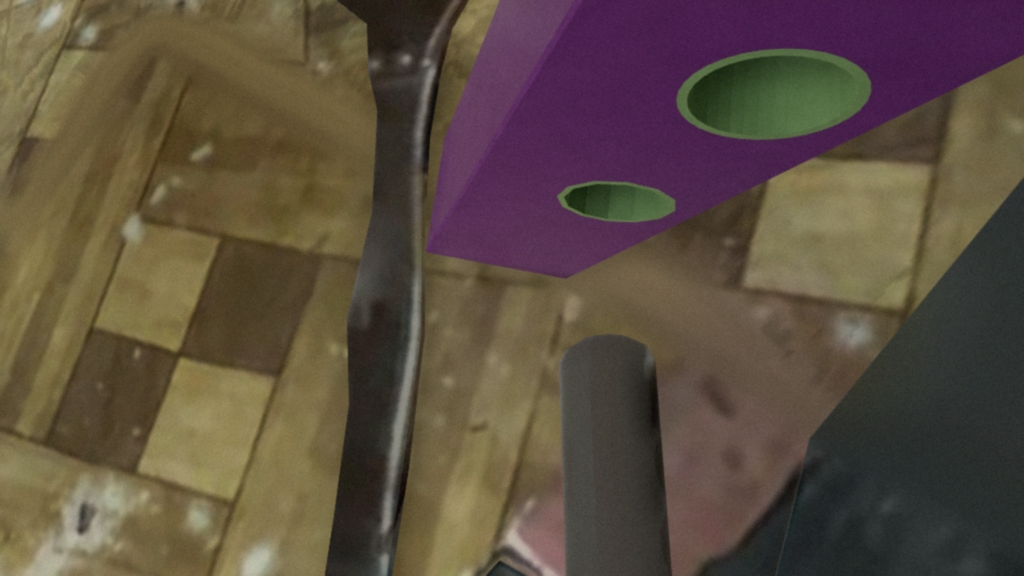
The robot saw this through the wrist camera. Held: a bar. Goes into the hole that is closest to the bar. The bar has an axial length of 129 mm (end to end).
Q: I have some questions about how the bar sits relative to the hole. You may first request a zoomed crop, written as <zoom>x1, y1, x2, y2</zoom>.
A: <zoom>300, 56, 820, 576</zoom>
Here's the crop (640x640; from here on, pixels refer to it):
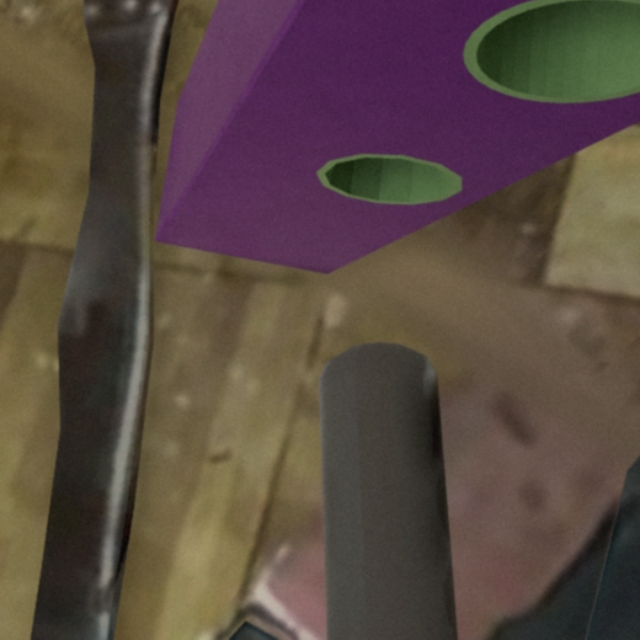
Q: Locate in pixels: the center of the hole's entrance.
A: [388, 181]
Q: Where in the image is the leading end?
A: [376, 344]
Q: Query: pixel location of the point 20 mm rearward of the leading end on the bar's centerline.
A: [382, 465]
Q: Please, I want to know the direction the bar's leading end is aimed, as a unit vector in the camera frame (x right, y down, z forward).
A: [0.00, -0.96, 0.29]
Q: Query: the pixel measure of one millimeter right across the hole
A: 6.3
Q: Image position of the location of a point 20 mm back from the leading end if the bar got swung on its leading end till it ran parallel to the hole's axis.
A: [364, 464]
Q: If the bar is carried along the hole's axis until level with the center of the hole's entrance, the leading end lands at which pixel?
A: [391, 203]
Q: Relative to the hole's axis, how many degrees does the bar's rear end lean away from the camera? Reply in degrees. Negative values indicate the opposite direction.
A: -5
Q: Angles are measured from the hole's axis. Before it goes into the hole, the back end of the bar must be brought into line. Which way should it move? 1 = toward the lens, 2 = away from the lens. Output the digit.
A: 2
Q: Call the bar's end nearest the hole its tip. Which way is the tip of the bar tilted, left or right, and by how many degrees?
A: Left, 8 degrees
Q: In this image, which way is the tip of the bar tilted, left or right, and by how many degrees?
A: Left, 8 degrees
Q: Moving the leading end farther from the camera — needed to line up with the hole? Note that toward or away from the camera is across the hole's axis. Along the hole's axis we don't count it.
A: No
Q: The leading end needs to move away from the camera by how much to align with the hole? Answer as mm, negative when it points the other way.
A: -11.5
